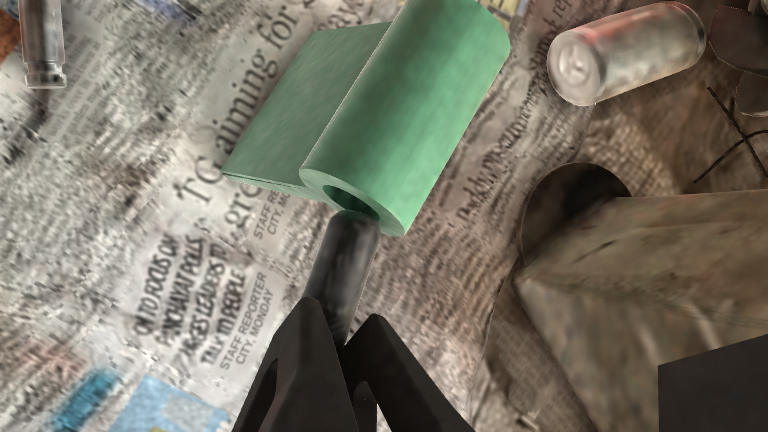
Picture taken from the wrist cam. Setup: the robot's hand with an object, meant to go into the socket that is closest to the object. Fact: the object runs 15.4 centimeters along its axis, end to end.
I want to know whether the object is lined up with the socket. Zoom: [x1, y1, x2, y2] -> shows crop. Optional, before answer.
[260, 150, 420, 310]
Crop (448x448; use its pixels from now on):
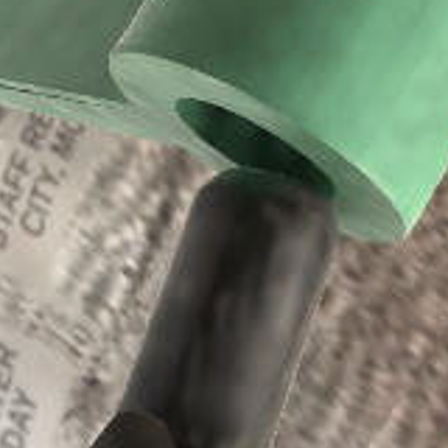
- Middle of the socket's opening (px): (256, 150)
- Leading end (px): (275, 193)
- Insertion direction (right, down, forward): [0.49, -0.84, 0.25]
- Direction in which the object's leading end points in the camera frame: [0.30, -0.88, 0.36]
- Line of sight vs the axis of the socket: 76.1 deg
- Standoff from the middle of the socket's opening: 1 mm
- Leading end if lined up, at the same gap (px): (248, 163)
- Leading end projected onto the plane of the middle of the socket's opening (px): (282, 181)

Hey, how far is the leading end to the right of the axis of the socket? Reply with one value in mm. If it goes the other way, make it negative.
3

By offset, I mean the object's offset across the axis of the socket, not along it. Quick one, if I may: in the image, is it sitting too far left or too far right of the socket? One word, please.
right

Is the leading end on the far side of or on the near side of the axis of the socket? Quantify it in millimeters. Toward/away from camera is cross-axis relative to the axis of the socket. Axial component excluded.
5 mm to the far side

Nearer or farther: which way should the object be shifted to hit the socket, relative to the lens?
Nearer

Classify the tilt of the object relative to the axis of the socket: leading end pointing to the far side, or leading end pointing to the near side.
Far side

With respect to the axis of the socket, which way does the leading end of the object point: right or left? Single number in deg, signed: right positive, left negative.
-10.8

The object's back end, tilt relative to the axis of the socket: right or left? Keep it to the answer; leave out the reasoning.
Right
